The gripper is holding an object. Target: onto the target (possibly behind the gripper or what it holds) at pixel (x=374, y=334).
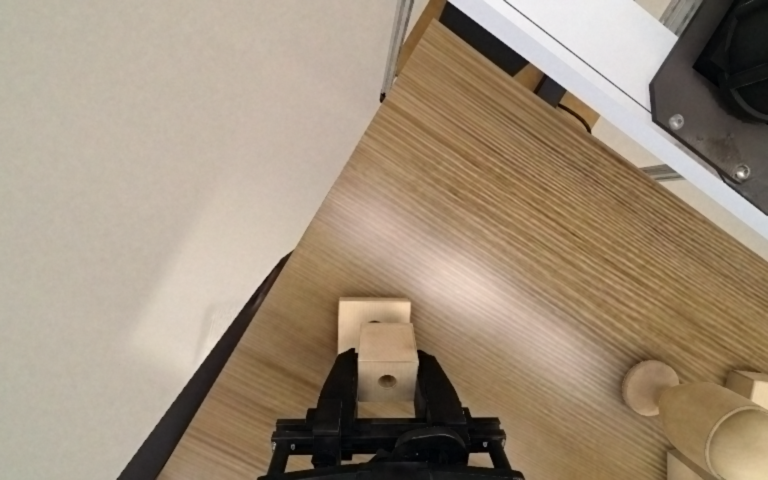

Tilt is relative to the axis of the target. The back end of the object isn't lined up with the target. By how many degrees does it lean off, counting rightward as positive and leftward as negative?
-5°
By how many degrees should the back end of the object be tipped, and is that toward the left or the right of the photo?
5°, toward the right.
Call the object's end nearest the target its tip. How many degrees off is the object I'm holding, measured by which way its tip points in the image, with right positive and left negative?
5°
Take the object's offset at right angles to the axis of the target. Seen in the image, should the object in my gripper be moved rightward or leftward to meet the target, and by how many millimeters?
Leftward, 6.4 mm
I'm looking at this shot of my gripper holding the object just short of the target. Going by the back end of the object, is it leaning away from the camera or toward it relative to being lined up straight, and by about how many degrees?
Away from the camera, 18°
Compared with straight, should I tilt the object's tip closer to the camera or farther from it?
Farther from the camera.
